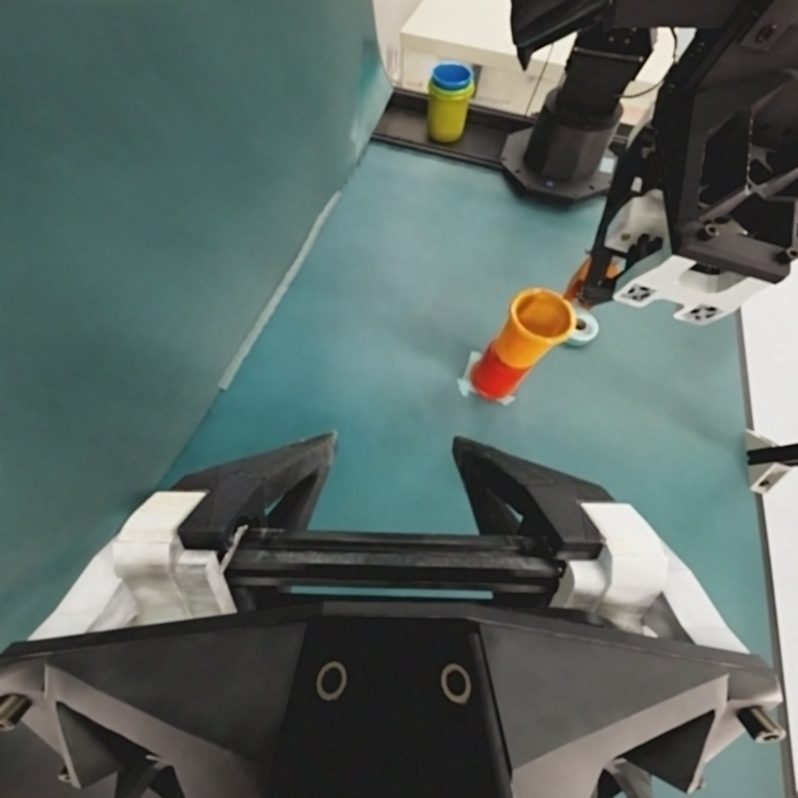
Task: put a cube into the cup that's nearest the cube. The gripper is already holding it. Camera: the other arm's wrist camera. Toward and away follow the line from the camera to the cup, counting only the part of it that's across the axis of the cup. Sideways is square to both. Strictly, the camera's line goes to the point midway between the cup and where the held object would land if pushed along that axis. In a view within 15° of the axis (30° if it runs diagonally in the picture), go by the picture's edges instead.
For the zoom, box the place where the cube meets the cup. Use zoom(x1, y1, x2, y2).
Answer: zoom(470, 220, 640, 390)
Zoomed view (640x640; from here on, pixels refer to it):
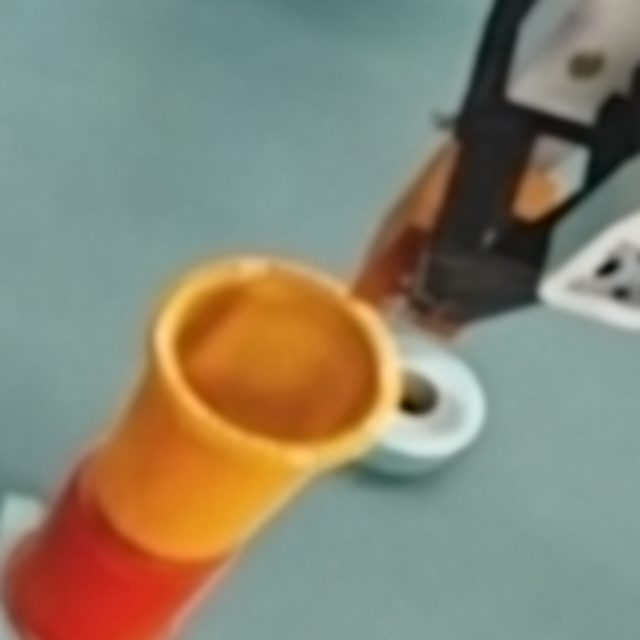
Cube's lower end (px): (415, 280)
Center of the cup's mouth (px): (275, 353)
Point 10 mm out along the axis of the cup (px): (296, 326)
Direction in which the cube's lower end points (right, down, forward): [0.01, 0.29, 0.96]
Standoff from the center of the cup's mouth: 21.4 mm
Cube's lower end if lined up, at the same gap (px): (322, 292)
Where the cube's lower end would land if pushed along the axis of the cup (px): (361, 342)
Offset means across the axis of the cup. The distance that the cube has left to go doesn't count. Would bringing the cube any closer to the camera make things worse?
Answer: No
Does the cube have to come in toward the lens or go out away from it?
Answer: in
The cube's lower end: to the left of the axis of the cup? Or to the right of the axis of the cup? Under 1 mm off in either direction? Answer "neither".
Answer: Right
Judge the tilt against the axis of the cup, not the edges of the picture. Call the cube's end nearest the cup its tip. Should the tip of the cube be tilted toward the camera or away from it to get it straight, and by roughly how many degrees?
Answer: Toward the camera, 4°
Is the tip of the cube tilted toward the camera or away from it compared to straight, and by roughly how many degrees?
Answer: Away from the camera, 4°
